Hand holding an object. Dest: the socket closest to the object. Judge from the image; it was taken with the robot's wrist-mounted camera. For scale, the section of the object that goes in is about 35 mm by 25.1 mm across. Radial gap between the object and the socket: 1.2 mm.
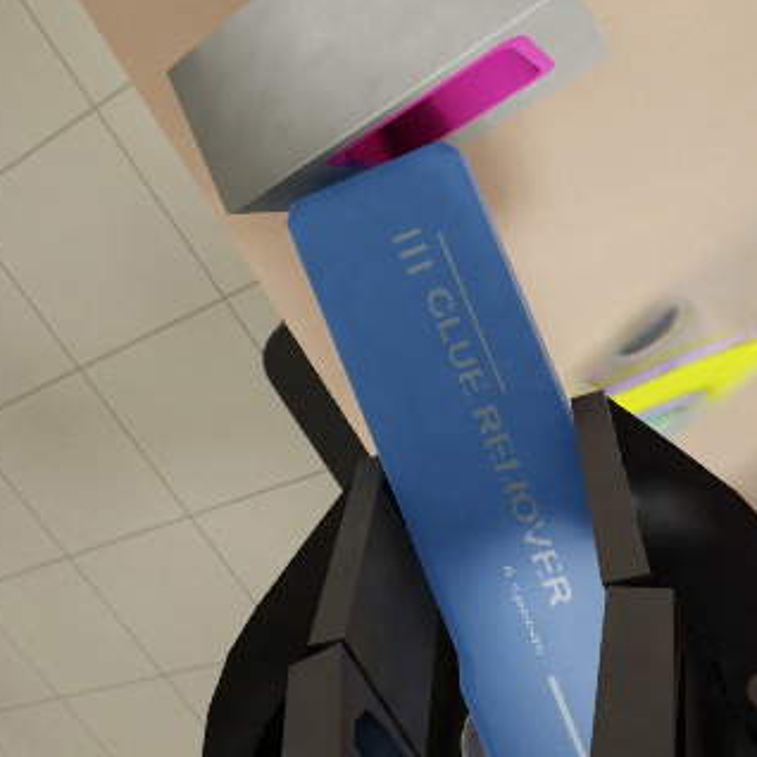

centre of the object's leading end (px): (375, 172)
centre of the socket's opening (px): (444, 113)
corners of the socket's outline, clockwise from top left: (335, 157), (508, 43), (544, 72), (398, 164)
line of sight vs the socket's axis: 74°
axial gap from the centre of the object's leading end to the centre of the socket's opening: 3.6 mm
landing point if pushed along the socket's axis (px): (367, 156)
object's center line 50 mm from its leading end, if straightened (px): (493, 412)
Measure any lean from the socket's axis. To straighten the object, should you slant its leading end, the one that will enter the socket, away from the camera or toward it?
away
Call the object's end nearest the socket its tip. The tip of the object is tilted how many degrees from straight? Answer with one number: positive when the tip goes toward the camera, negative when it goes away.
+10°
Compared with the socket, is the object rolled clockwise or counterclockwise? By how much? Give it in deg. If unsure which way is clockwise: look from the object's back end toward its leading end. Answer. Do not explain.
clockwise, 13°
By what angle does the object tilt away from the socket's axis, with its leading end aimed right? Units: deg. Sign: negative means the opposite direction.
5
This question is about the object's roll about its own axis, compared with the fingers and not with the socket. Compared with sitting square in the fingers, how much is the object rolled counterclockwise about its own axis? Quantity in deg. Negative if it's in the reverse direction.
-6
